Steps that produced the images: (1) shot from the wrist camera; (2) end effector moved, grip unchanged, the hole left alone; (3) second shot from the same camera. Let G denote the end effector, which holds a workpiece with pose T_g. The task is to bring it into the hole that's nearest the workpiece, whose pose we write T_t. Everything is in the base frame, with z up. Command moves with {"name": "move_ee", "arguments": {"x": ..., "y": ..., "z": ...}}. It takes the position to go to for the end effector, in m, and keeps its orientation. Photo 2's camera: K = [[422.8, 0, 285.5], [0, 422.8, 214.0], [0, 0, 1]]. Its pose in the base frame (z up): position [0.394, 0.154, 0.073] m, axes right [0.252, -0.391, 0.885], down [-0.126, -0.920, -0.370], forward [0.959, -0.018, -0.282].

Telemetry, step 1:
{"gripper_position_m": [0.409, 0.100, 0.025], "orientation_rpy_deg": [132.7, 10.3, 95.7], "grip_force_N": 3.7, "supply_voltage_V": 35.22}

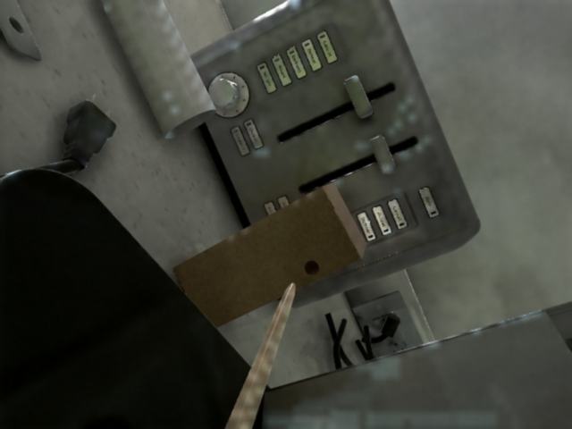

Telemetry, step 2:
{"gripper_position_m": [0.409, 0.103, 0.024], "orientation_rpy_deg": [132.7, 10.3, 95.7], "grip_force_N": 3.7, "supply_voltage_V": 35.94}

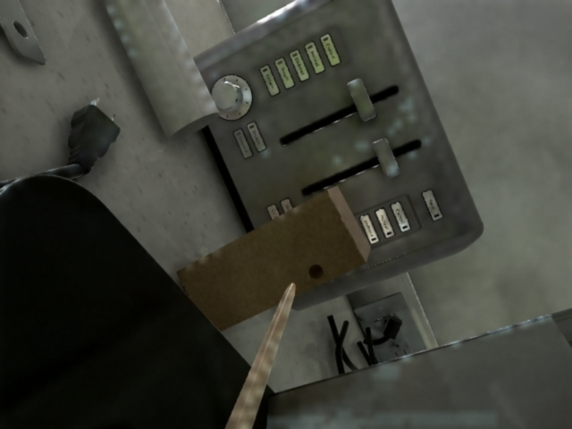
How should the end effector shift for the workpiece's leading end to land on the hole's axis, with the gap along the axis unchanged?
{"name": "move_ee", "arguments": {"x": 0.409, "y": 0.100, "z": 0.030}}
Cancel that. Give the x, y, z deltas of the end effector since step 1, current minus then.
[0.000, 0.003, -0.001]
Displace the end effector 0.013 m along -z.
{"name": "move_ee", "arguments": {"x": 0.409, "y": 0.103, "z": 0.011}}
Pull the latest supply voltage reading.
35.94 V
